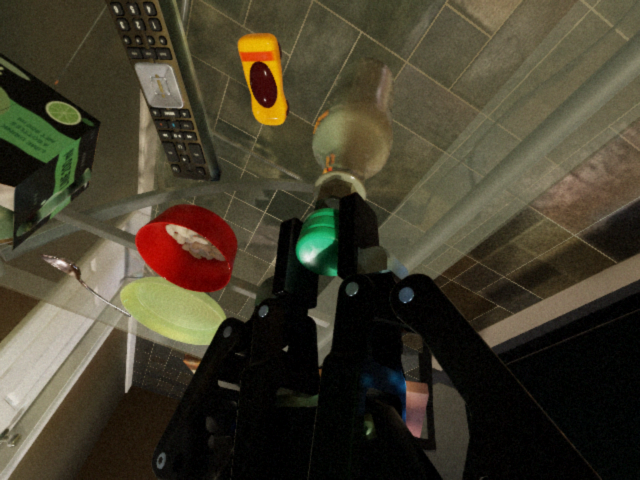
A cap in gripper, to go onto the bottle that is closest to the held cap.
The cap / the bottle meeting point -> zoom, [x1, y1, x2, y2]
[270, 180, 380, 290]
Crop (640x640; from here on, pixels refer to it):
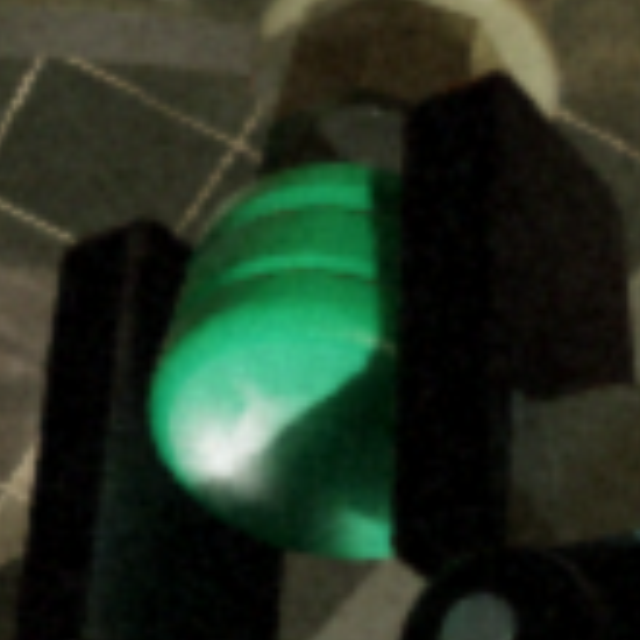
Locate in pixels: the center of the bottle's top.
[377, 194]
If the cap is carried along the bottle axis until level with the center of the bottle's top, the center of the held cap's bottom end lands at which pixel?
[377, 211]
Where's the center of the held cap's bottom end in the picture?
[358, 291]
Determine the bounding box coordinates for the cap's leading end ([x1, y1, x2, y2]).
[193, 158, 527, 410]
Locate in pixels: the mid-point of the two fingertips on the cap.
[353, 232]
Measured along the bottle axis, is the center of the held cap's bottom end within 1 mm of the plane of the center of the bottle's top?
No
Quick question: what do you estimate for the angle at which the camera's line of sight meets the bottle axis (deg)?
40°
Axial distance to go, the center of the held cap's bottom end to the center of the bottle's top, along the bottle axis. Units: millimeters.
9.7 mm
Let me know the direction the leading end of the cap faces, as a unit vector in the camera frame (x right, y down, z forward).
[0.18, -0.69, 0.70]
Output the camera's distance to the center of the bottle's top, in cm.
14.9 cm
